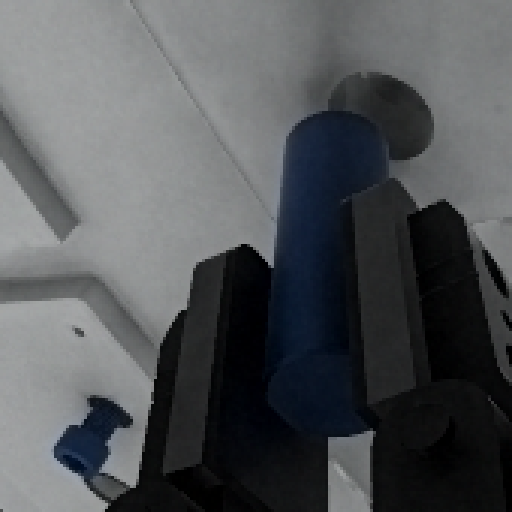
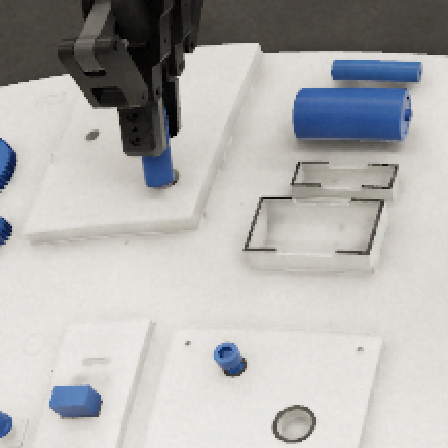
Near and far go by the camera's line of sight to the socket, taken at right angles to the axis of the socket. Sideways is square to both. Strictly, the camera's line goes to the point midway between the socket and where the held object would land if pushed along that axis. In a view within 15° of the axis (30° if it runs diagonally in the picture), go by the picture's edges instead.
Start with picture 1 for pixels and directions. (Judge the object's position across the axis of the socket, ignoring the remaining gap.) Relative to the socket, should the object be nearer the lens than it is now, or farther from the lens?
Nearer
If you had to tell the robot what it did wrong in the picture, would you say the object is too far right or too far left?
I'd say it's too far left.
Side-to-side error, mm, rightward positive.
-3.3 mm
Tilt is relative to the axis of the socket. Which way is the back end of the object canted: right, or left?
It's canted right.
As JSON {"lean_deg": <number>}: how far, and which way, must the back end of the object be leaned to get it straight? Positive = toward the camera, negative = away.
{"lean_deg": -13}
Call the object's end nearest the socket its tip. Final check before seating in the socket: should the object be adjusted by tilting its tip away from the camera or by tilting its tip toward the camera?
It should be adjusted by tilting its tip 13° toward the camera.
